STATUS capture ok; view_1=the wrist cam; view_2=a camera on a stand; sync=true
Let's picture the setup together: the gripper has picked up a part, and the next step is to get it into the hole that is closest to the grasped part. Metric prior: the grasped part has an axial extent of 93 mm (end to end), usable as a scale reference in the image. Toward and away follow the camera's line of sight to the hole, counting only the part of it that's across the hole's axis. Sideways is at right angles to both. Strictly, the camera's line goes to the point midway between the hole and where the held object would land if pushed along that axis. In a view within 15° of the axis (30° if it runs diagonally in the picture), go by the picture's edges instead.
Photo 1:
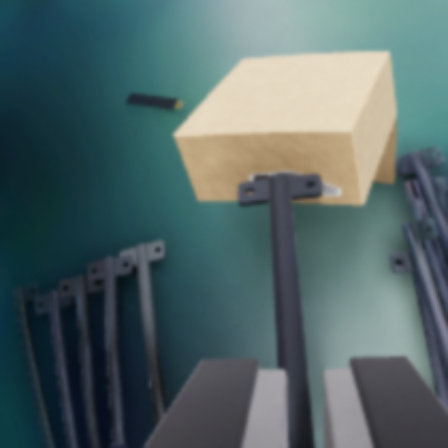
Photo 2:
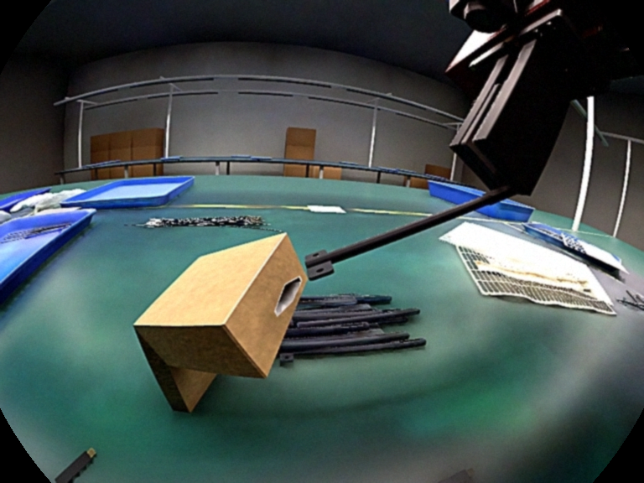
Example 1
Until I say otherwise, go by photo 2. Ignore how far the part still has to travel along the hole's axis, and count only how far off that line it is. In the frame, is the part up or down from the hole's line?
It's up from the line in the frame.
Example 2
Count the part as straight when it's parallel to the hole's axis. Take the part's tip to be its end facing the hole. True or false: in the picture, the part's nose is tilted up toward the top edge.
False
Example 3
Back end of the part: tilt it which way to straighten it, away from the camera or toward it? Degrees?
Toward the camera, 19.4°
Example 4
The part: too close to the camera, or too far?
Too close
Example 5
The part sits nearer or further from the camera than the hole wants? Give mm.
Nearer, 3 mm.
